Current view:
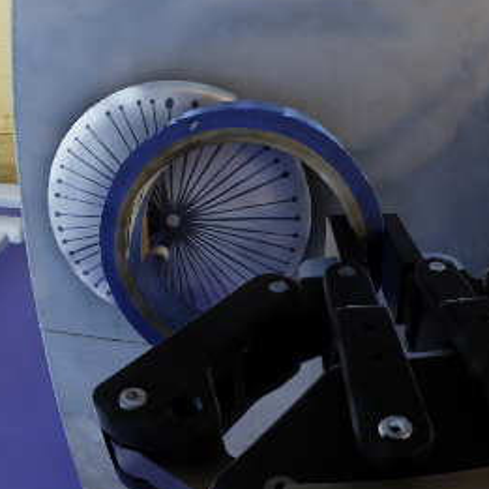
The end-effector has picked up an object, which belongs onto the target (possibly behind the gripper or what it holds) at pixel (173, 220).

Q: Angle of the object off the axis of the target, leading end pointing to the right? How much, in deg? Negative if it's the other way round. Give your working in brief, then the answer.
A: Leading end at [243, 231]
20 mm back along its center line: [240, 252]
If it were straight, that would be at [241, 258]
The difference has a component of 2.2 px to the left
At about 3.05 px/mm, that's 2.2 / 3.05 = 0.7 mm
Its back end leans asin(0.7 / 20) = 2° that way, so its leading end points to the right
Answer: +2

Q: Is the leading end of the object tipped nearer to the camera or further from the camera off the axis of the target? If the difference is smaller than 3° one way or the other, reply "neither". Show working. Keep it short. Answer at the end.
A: Leading end at [243, 231]
20 mm back along its center line: [240, 252]
If it were straight, that would be at [241, 258]
The difference has a component of 5.4 px nearer to the camera
At about 2.64 px/mm, that's 5.4 / 2.64 = 2.0 mm
Its back end leans asin(2.0 / 20) = 6° that way, so its leading end points further from the camera
Answer: further

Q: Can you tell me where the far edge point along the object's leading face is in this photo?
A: [218, 337]

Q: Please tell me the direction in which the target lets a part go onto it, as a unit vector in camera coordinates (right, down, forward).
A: [-0.01, -0.35, 0.94]

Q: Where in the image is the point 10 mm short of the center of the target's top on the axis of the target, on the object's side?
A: [169, 232]

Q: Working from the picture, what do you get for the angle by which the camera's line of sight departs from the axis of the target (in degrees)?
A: 28

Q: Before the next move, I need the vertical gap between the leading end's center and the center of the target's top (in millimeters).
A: 6.9

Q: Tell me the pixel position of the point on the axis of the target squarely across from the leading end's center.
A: [170, 228]

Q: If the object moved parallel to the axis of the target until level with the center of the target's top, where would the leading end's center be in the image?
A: [243, 222]

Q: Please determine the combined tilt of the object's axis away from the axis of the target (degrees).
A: 6
